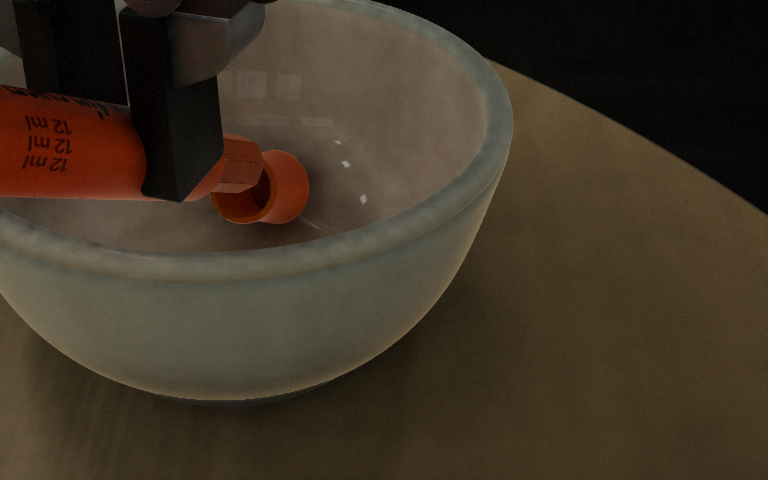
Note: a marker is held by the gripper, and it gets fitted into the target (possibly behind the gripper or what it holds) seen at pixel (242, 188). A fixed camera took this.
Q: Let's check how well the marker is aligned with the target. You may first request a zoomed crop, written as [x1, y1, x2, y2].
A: [200, 90, 360, 250]
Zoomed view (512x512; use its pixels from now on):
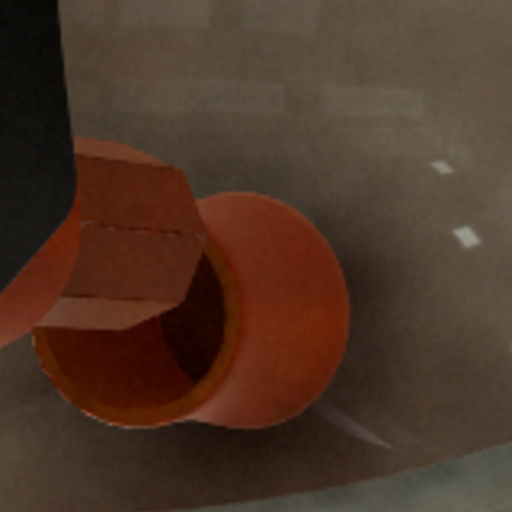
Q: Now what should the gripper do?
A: Swing the marker's rear end 2 deg toward the bottom of the picture and 4 deg toward the viewer, pivoting on its leading end. Shift the marker 5.8 mm toward the bottom of the picture and 6.3 mm away from the viewer. Then slide it straight in.
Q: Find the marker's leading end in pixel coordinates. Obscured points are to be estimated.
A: (121, 237)
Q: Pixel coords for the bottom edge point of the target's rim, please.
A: (136, 412)
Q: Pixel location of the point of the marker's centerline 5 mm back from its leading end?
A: (93, 234)
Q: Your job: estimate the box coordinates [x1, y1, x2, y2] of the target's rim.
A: [45, 220, 225, 410]
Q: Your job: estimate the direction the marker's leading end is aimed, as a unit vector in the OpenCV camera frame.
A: [0.29, -0.02, 0.96]
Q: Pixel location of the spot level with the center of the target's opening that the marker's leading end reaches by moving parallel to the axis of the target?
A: (210, 238)
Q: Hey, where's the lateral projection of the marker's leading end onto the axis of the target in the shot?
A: (41, 318)
